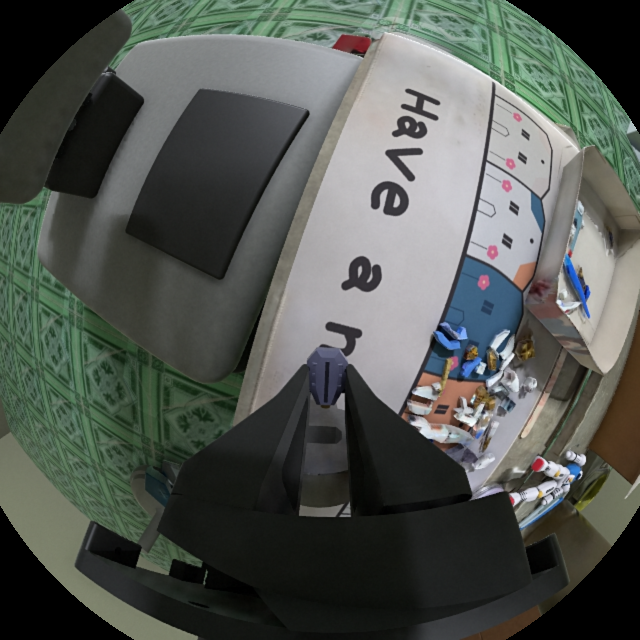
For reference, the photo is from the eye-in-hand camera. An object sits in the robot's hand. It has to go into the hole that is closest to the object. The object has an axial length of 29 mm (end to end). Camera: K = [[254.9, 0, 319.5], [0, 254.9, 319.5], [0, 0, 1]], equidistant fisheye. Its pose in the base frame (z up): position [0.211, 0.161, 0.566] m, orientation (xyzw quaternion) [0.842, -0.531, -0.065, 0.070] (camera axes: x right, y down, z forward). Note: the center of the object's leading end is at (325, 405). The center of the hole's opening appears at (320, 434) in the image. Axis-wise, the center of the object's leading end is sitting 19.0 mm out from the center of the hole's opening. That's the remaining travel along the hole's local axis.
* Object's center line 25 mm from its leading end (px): (327, 357)
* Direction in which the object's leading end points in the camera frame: [-0.03, 0.97, 0.22]
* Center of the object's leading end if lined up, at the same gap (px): (321, 403)
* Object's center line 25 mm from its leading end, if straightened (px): (327, 356)
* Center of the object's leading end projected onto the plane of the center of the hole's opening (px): (323, 437)
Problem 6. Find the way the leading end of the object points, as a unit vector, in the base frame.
[-0.92, -0.40, -0.03]
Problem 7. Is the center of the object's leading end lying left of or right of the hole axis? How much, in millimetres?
Right, 2 mm
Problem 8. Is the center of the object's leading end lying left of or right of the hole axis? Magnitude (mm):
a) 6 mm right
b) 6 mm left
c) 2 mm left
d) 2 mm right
d
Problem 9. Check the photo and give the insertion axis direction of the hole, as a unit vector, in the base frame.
[-0.92, -0.40, 0.00]
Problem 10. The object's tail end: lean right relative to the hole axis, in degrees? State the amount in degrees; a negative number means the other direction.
0
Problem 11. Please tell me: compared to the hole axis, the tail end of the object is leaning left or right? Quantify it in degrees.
0°
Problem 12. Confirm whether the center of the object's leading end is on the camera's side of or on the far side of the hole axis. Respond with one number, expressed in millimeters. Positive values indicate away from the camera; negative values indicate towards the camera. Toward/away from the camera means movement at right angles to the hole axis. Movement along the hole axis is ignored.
-3
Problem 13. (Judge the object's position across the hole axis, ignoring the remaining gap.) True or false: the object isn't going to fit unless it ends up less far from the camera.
False
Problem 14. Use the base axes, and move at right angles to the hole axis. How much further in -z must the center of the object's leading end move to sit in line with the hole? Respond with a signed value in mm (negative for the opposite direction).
+3
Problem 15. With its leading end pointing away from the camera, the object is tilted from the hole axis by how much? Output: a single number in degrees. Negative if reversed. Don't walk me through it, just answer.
+2
